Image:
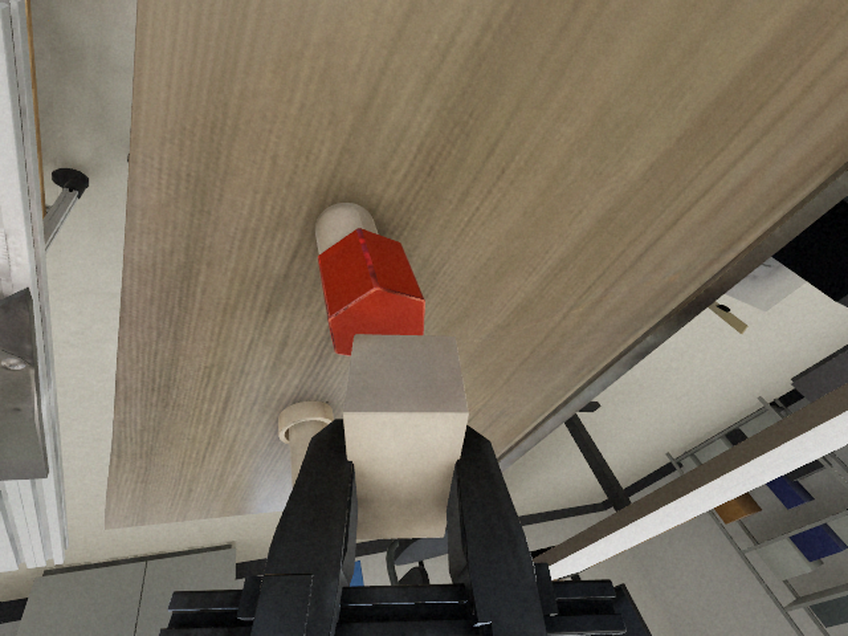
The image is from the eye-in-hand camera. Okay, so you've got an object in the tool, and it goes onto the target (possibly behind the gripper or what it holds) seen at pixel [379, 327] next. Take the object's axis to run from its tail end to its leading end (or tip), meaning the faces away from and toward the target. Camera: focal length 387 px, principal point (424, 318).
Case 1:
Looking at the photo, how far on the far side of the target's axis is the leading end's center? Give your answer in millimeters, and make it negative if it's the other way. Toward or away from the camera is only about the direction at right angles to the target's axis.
-2
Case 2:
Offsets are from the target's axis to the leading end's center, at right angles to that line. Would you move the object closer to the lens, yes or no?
No
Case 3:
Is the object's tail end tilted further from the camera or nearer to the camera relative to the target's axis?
nearer
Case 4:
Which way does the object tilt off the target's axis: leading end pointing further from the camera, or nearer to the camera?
further
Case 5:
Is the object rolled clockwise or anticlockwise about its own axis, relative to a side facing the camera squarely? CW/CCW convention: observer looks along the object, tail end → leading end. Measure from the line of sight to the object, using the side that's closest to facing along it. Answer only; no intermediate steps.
clockwise
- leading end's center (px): (402, 406)
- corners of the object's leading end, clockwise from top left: (354, 333), (455, 335), (437, 461), (360, 461)
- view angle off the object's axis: 49°
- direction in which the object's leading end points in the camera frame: [-0.05, -0.59, 0.80]
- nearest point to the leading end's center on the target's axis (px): (402, 410)
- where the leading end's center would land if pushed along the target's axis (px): (378, 324)
